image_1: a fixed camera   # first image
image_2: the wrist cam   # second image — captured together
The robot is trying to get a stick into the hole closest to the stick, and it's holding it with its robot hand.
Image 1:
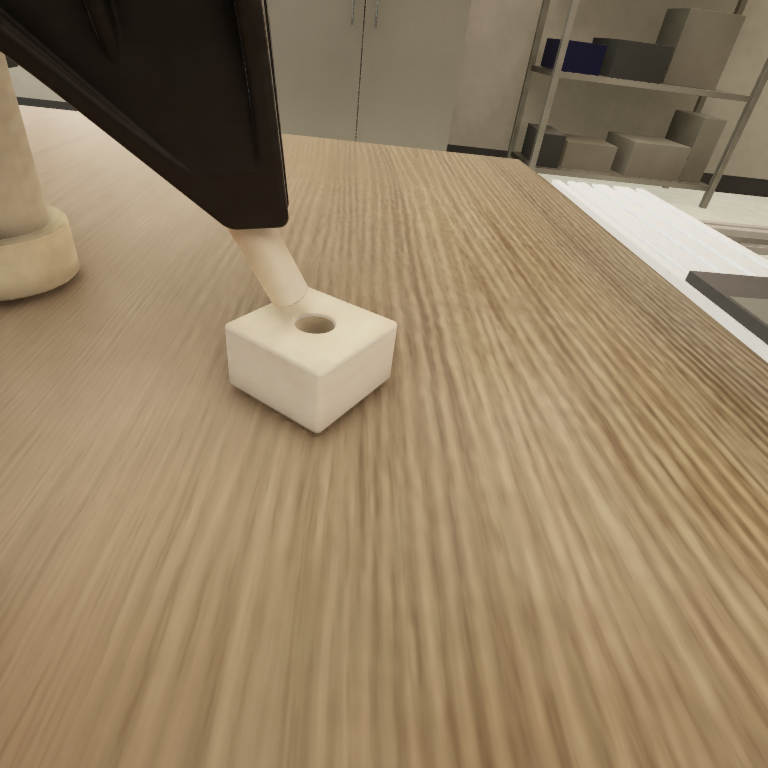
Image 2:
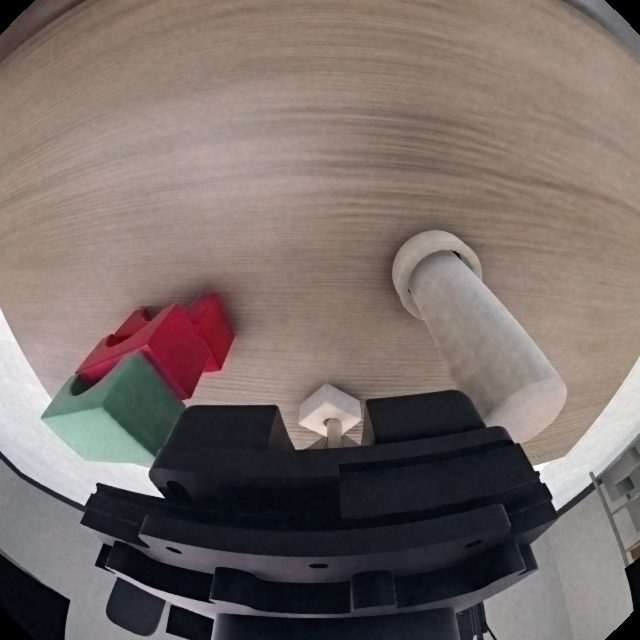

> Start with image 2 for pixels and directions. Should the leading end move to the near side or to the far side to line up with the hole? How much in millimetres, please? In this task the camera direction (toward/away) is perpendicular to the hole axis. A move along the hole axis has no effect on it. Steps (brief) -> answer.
Image 2: leading end at [334, 424], hole at [330, 423]
Image 1: leading end at [291, 297], hole at [315, 322]
Let g be the gap along the axis, d the offset away from image 2's camera, and s the offset to the right in image 2
s ≈ 2.3 mm
In image 2 it looks 0.6 mm out along the axis: 0.8 g + 0.6 d = 0.6
In image 1 it looks -5.6 mm across the axis (right is positive): 1.0 d = -5.6
Solving: g = 4.9 mm, d = -5.6 mm
Answer: Far side, 5.6 mm

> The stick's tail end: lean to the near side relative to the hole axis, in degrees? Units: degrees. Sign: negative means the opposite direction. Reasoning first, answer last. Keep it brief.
If it were straight, the stick would be seen about 54° from end-on
It's seen about 26° from end-on
Its tail end leans 54 - 26 = 28° to the near side, so its leading end points to the far side
Answer: +28
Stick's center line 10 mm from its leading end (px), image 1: [270, 259]
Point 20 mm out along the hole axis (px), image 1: [317, 239]
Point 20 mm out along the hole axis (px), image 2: [330, 449]
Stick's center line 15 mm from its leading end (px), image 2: [334, 435]
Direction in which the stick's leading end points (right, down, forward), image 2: [0.04, -0.09, 0.99]
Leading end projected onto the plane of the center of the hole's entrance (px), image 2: [334, 417]
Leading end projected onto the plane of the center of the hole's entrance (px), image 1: [291, 316]

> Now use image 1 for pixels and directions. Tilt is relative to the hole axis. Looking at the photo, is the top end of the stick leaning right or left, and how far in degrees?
Left, 28°

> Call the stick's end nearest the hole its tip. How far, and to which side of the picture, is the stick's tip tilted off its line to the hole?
28° to the right

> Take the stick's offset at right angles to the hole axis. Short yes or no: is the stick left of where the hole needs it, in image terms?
Yes

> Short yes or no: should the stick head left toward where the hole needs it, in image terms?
No
